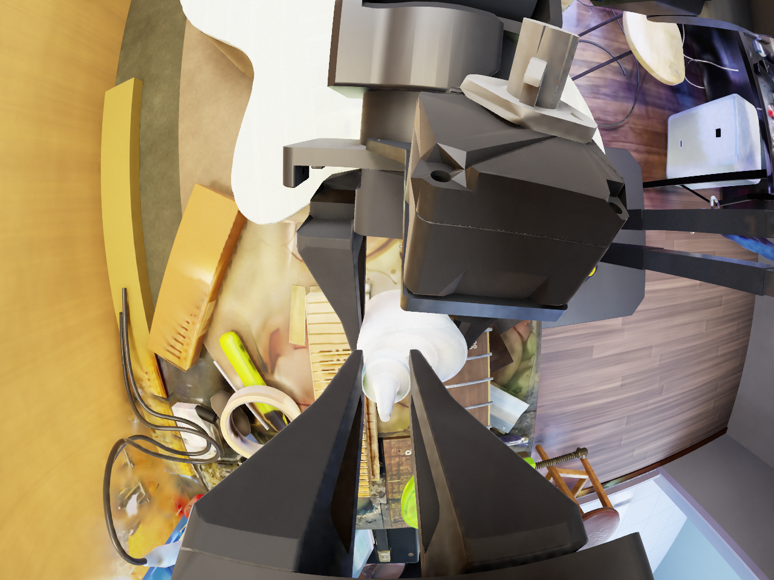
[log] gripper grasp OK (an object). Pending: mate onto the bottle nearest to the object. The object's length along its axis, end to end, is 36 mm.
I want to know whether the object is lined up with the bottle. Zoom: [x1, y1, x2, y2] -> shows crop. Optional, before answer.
[290, 310, 460, 480]
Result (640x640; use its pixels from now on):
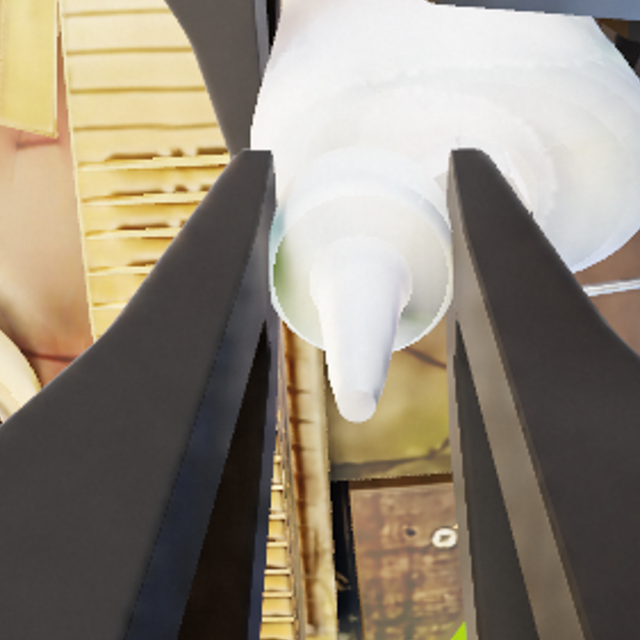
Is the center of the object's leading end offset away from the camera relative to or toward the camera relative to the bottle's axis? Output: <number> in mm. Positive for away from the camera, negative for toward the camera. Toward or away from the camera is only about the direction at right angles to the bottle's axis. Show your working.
Leading end at (362, 232), bottle at (468, 224)
Gap along the axis ≈ 2.9 mm
Pushed straight on, it lands at (362, 219)
Its miss has a component of 14.1 px toward the camera
Scale that way ≈ 9.76 px/mm
Offset = 14.1 / 9.76 = 1.4 mm
Final answer: -1.4
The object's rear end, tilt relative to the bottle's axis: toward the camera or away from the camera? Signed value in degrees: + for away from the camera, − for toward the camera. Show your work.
Leading end at (362, 232)
30 mm back along its center line: (358, 371)
If it were straight, that would be at (360, 403)
The difference has a component of 31.1 px toward the camera
At about 12.22 px/mm, that's 31.1 / 12.22 = 2.5 mm
Its rear end leans asin(2.5 / 30) = 5° that way, so its leading end points away from the camera
Final answer: -5
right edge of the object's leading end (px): (452, 224)
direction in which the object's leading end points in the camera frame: [0.01, -0.09, 1.00]
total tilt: 5°
